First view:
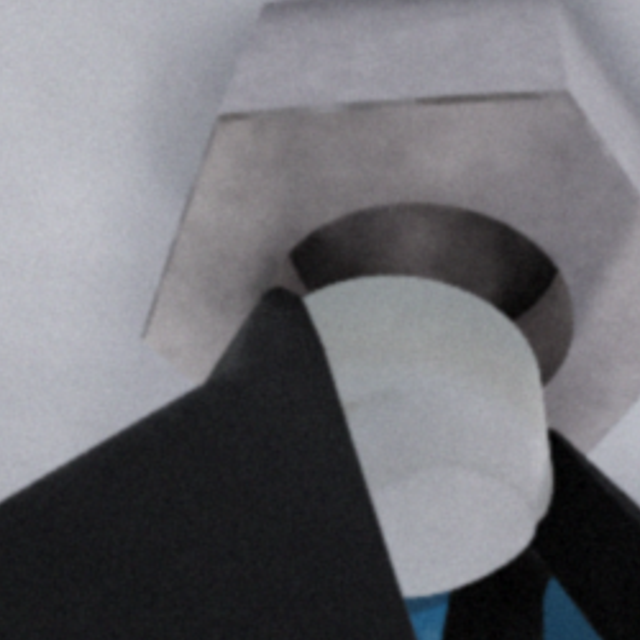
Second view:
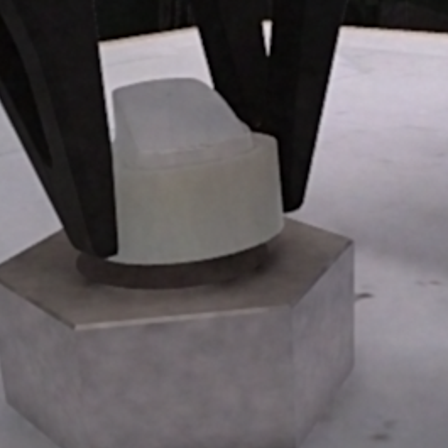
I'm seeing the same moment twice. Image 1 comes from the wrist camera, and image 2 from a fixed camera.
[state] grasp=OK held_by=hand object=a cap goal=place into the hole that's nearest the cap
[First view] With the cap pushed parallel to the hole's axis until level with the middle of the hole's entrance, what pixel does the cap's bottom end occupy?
(397, 363)
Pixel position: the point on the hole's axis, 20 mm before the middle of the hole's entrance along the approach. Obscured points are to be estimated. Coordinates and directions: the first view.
(410, 475)
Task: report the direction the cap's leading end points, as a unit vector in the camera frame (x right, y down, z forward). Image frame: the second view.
[0.12, 0.92, 0.36]
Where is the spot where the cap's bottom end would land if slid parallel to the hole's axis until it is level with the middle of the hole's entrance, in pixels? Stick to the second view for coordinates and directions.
(191, 262)
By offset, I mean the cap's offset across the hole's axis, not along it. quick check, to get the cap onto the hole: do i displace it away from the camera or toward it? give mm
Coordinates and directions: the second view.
away from the camera, 5 mm
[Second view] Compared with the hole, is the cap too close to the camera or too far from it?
Too close
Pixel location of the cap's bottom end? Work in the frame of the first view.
(395, 394)
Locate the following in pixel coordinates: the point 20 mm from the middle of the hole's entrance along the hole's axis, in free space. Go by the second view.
(162, 139)
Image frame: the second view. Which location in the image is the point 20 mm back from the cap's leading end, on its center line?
(172, 114)
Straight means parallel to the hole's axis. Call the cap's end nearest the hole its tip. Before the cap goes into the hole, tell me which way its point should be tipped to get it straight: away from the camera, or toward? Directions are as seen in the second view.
Away
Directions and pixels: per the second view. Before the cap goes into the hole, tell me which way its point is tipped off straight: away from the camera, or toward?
Toward
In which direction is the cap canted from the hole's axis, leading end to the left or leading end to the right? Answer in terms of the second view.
right
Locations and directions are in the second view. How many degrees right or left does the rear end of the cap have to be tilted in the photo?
4° right.
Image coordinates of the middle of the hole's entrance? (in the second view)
(172, 254)
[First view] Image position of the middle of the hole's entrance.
(419, 328)
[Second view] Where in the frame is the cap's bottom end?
(189, 235)
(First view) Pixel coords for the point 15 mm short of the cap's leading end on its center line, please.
(387, 498)
